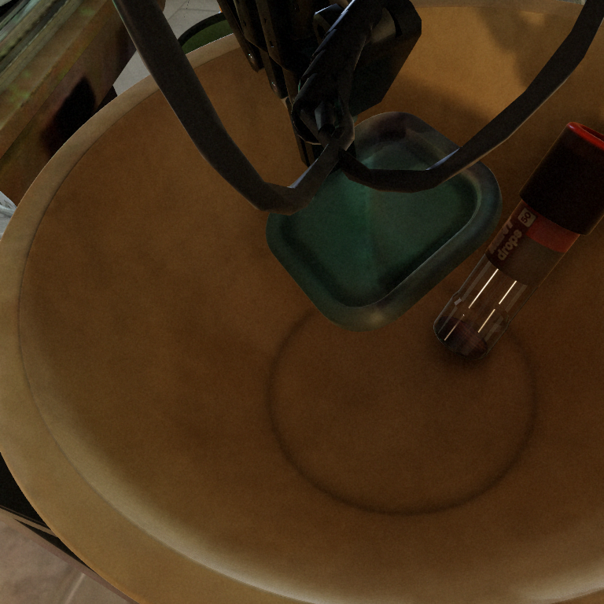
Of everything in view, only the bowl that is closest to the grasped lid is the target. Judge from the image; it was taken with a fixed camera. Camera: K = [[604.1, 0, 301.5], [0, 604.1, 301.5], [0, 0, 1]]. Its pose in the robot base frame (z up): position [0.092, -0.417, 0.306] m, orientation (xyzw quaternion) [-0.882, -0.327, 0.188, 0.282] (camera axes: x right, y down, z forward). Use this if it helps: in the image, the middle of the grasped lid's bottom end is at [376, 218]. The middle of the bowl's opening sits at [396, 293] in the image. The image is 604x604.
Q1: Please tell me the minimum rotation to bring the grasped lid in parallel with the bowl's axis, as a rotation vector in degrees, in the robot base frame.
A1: [-20, 6, 0]

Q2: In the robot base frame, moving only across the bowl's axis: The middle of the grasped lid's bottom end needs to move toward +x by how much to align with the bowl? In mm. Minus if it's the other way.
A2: 22

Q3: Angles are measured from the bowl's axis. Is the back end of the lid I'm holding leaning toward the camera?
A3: Yes.

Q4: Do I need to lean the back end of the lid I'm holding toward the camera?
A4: No.

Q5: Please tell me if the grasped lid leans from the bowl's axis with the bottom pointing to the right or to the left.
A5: right

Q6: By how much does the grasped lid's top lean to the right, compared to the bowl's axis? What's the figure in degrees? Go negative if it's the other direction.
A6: -18

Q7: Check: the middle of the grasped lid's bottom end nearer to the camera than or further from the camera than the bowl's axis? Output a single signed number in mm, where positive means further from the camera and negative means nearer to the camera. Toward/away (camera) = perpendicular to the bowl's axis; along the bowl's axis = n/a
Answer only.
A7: 26

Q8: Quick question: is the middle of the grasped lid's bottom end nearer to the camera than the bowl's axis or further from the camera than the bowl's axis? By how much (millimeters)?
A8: 26 mm further

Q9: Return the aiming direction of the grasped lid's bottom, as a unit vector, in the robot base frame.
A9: [0.10, 0.35, -0.93]

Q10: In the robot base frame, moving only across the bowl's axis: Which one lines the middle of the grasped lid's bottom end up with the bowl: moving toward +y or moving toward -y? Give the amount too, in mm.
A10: 15 mm -y

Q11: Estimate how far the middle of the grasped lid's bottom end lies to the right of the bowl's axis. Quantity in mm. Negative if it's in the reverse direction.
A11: -7

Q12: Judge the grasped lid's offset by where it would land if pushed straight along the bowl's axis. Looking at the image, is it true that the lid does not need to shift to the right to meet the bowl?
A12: No

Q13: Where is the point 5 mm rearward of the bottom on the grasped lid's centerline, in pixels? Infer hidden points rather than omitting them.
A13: [372, 213]

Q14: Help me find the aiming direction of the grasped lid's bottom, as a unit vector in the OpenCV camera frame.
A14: [0.45, 0.41, 0.79]

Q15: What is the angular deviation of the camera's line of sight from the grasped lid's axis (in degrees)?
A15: 39

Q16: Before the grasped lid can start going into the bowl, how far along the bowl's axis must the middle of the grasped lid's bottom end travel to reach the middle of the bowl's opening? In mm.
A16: 21 mm

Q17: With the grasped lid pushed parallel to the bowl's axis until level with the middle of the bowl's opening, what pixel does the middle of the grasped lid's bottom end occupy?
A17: [379, 251]
